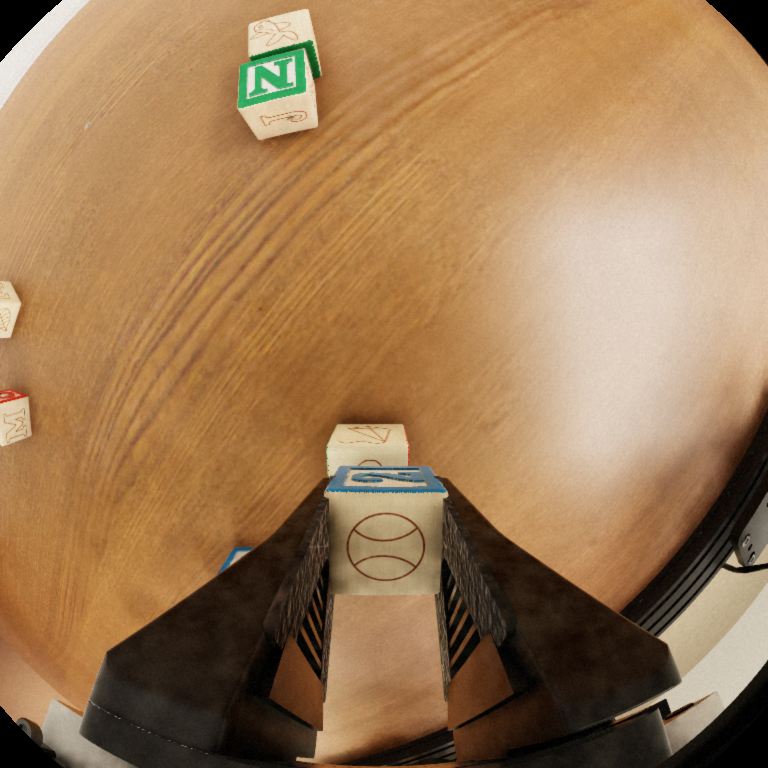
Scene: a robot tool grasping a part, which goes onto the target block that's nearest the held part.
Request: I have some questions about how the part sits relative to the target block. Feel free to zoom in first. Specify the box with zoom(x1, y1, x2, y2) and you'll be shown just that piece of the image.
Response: zoom(270, 420, 480, 630)
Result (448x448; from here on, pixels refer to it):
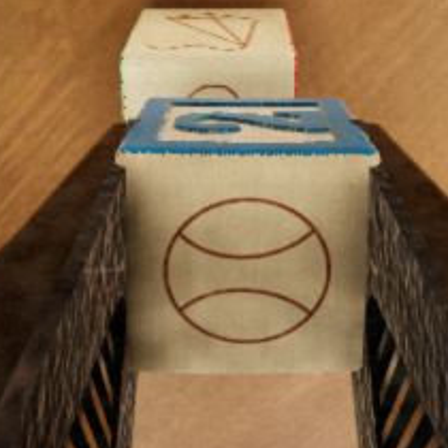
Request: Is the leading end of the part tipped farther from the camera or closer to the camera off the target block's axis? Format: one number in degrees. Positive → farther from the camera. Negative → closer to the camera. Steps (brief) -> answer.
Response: Leading end at (243, 190)
30 mm back along its center line: (247, 273)
If it were straight, that would be at (245, 311)
The difference has a component of 35.5 px closer to the camera
At about 6.54 px/mm, that's 35.5 / 6.54 = 5.4 mm
Its tail end leans asin(5.4 / 30) = 10° that way, so its leading end points farther from the camera
Final answer: +10
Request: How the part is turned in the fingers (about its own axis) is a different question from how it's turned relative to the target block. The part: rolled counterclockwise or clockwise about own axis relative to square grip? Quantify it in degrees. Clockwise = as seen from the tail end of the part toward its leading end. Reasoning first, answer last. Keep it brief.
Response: Across its leading end, its midline runs from (145, 188) to (340, 189)
Square in the fingers, that would run from (145, 189) to (340, 189)
So it's rolled about 0°
Final answer: 0°
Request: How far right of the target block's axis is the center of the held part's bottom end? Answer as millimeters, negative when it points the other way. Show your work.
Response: Leading end at (243, 190), target block at (209, 137)
Gap along the axis ≈ 15.1 mm
Pushed straight on, it lands at (242, 148)
Its miss has a component of 33.7 px right
Scale that way ≈ 5.81 px/mm
Offset = 33.7 / 5.81 = 5.8 mm
Final answer: +5.8
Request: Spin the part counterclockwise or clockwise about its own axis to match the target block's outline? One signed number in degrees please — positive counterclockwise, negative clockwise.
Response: +1
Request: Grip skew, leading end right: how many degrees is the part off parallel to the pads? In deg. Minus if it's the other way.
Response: 0
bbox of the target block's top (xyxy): [117, 54, 297, 210]
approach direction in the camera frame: [-0.01, -0.15, 0.99]
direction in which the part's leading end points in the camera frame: [-0.02, 0.03, 1.00]
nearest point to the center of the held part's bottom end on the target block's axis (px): (205, 179)
